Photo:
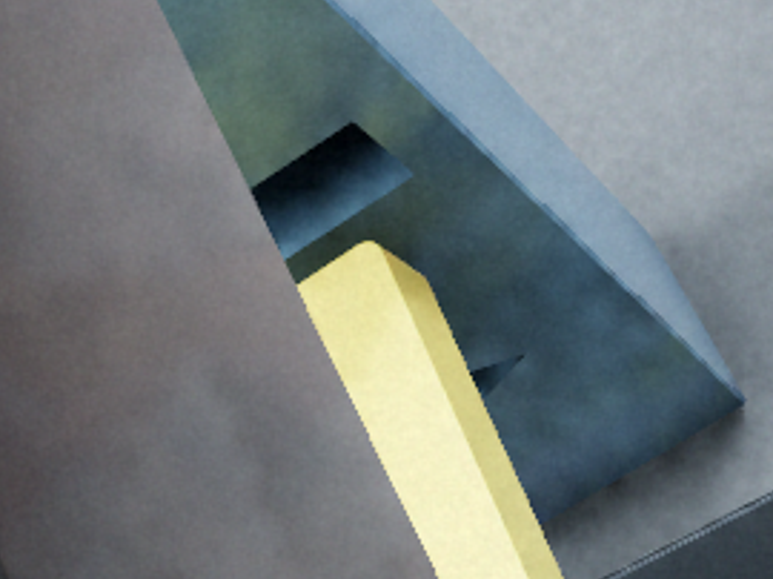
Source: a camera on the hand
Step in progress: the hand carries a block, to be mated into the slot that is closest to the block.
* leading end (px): [293, 316]
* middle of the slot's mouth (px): [260, 230]
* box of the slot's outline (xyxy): [101, 120, 415, 330]
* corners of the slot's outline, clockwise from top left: [101, 287], [352, 120], [415, 175], [176, 330]
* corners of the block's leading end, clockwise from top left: [166, 368], [373, 233], [420, 265], [220, 393]
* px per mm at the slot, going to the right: 10.9
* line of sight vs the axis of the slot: 58 degrees
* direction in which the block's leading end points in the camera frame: [-0.34, -0.76, 0.55]
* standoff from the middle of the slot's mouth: 2.4 mm
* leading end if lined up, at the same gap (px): [269, 251]
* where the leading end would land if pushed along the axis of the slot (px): [285, 296]
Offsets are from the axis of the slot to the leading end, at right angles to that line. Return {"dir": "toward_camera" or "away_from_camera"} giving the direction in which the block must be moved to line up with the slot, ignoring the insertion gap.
{"dir": "toward_camera"}
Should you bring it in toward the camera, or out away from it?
In toward the camera
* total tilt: 1 degree
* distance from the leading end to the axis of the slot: 13.0 mm
